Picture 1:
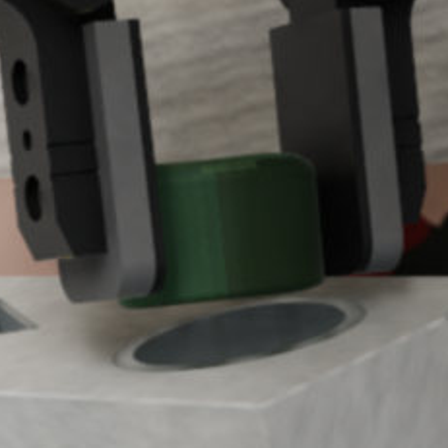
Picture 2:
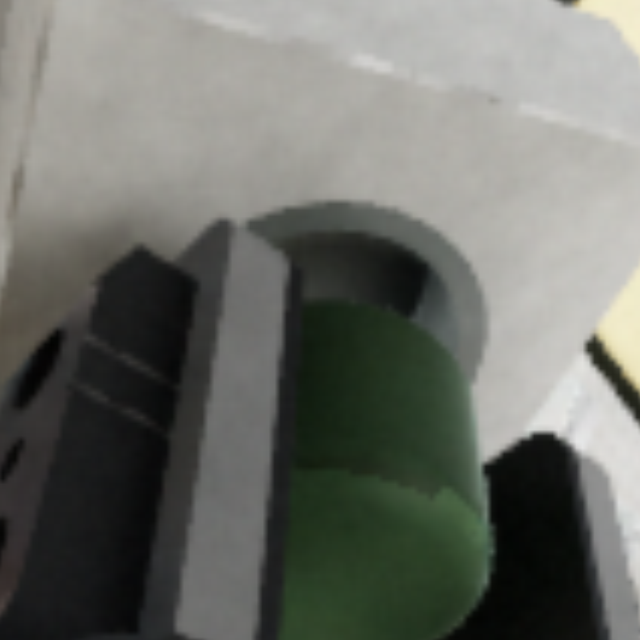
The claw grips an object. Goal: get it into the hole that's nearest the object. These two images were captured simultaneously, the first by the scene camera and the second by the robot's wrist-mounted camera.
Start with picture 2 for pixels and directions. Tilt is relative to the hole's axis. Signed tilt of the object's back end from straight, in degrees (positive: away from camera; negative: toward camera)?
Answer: -3°
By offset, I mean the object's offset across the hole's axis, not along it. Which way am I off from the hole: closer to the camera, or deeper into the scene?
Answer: Deeper into the scene.
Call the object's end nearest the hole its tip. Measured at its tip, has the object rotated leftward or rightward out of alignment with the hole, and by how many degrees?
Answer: Rightward, 12°
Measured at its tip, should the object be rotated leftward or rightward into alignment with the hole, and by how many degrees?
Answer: Leftward, 12°
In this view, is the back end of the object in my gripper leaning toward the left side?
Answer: Yes
